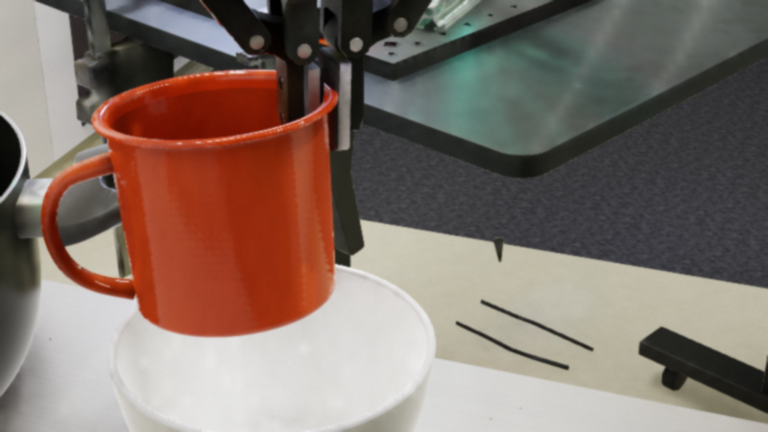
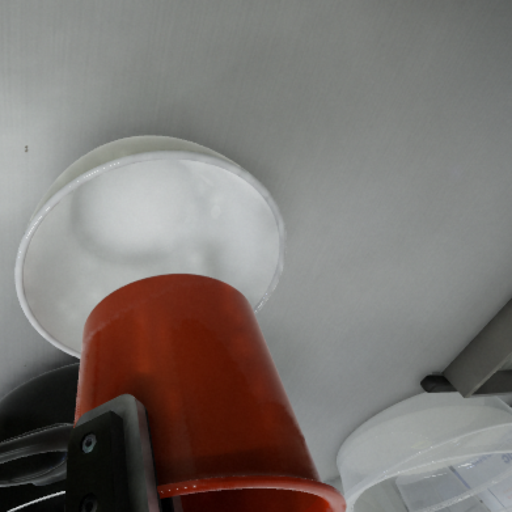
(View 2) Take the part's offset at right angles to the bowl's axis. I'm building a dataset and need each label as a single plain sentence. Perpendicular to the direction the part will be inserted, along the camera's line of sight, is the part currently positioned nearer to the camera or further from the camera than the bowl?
It is positioned further from the camera.
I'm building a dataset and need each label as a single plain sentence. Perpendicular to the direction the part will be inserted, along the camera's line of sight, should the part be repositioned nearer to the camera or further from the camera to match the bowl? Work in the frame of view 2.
It should be repositioned nearer to the camera.
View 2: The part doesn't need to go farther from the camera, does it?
No, it doesn't.
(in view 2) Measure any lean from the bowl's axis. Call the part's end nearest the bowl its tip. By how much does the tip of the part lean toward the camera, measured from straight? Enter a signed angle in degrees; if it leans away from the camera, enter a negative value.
3°
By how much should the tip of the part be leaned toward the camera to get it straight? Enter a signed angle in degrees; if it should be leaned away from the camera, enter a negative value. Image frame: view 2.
-3°
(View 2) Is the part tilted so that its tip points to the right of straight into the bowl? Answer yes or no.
yes
